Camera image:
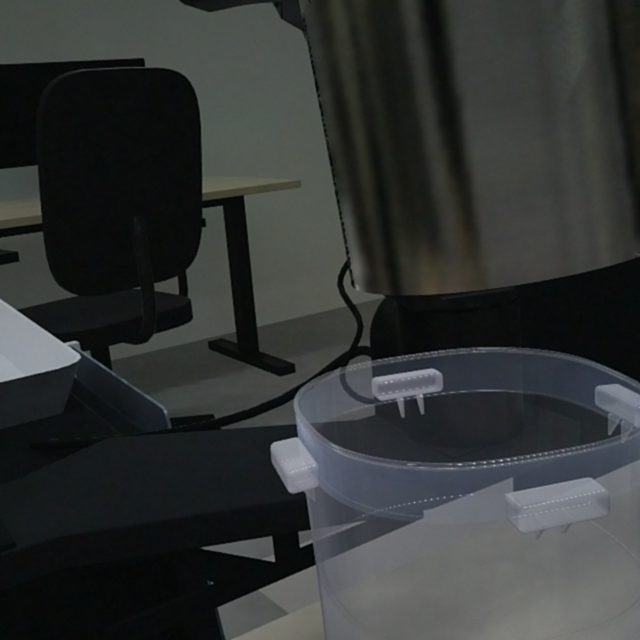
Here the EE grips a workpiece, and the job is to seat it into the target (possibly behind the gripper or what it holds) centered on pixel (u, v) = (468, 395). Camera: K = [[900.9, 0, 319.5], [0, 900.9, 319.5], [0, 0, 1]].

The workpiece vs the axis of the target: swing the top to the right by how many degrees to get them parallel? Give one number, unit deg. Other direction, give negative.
6

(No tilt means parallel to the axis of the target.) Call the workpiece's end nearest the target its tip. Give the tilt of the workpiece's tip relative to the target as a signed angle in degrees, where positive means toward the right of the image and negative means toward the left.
+6°

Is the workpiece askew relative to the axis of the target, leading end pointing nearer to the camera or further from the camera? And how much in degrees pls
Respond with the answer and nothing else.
Nearer, 1 degree

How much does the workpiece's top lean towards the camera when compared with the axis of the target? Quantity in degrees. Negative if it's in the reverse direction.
-1

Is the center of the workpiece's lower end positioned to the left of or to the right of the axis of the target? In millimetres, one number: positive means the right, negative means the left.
10

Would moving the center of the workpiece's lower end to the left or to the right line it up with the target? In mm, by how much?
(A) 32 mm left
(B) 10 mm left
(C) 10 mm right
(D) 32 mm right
B

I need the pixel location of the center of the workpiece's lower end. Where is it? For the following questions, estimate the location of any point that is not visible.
(507, 255)

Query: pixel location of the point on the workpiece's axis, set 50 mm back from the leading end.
(472, 19)

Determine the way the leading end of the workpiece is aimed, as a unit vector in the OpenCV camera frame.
[0.19, 0.96, 0.20]

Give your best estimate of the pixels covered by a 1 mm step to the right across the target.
4.4

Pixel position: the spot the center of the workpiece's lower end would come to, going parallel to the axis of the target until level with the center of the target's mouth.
(512, 394)

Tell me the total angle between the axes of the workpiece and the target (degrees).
7 degrees
